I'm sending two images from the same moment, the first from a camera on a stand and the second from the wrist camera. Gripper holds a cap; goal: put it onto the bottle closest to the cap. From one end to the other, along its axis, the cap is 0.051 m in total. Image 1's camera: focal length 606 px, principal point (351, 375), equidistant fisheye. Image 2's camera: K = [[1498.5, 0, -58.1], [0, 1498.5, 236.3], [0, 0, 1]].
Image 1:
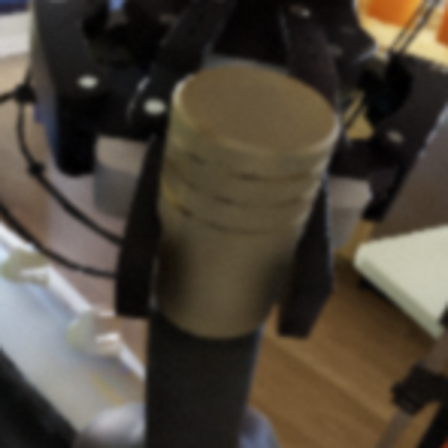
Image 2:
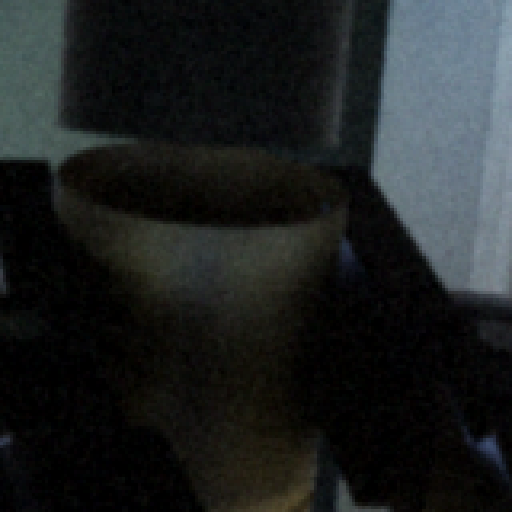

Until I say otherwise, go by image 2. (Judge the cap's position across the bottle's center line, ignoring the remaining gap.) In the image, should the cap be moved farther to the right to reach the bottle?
No
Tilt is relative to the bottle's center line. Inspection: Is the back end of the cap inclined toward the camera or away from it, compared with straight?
The back end is inclined 11° away from the camera.
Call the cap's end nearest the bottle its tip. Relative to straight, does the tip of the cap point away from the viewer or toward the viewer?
toward
